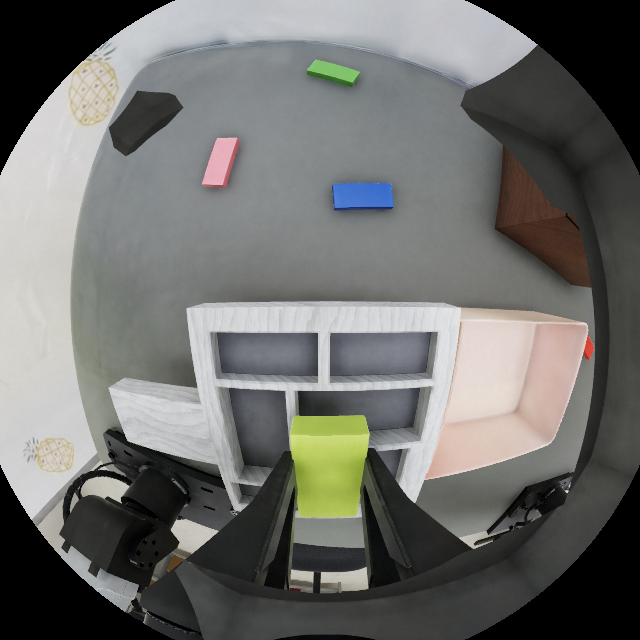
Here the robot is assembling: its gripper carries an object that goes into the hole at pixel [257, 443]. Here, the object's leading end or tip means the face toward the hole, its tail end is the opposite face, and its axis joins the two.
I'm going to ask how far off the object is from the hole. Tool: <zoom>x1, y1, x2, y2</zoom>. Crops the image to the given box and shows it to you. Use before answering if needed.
<zoom>180, 280, 530, 630</zoom>
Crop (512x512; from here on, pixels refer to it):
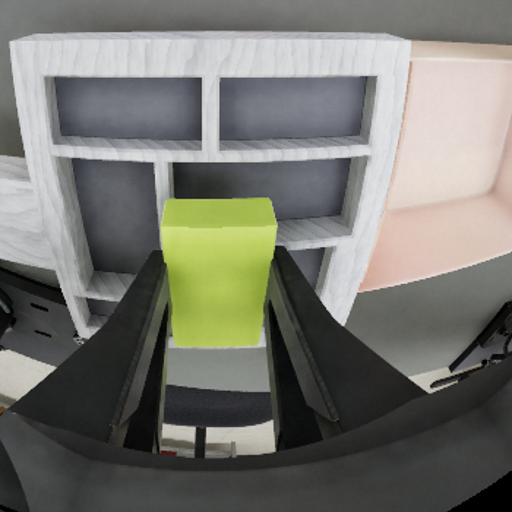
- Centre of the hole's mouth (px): (112,239)
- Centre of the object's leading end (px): (217,269)
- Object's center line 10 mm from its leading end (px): (217,292)
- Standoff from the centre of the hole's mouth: 7.3 mm
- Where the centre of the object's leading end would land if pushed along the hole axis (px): (216,254)
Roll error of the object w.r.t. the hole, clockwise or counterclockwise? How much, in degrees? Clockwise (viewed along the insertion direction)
1° counterclockwise
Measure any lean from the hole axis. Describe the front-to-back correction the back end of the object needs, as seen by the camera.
Leaning toward the camera
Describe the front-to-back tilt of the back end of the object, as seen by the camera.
Leaning away from the camera
